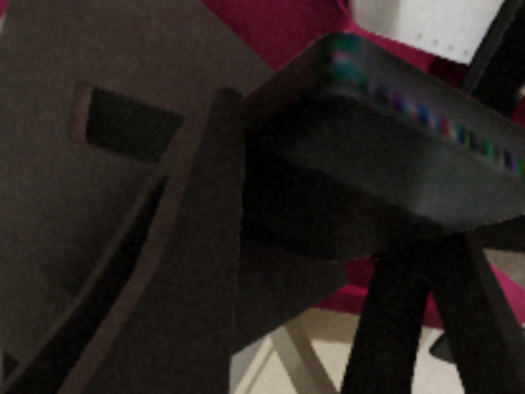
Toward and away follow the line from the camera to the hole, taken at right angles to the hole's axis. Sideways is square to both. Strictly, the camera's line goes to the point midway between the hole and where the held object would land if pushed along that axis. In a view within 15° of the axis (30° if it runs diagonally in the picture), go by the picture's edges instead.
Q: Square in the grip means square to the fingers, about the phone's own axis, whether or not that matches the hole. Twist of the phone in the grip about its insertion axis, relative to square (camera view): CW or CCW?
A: CCW
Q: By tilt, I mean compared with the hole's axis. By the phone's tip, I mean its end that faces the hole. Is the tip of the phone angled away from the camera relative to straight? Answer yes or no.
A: yes
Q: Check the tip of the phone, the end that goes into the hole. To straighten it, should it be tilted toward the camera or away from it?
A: Toward the camera
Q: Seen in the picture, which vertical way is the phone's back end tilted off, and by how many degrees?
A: Down, 4°
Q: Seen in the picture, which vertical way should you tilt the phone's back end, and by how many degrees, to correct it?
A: Up, 4°
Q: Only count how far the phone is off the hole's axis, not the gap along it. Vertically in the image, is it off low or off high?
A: Low
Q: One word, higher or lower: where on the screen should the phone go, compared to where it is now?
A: higher
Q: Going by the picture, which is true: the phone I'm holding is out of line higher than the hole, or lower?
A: lower
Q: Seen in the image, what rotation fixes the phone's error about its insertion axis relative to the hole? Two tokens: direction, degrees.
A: anticlockwise 6
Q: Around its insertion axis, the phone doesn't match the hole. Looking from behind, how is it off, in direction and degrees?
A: Clockwise by 6°
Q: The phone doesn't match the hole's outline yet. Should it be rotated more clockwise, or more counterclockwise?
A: It should be rotated more counterclockwise.
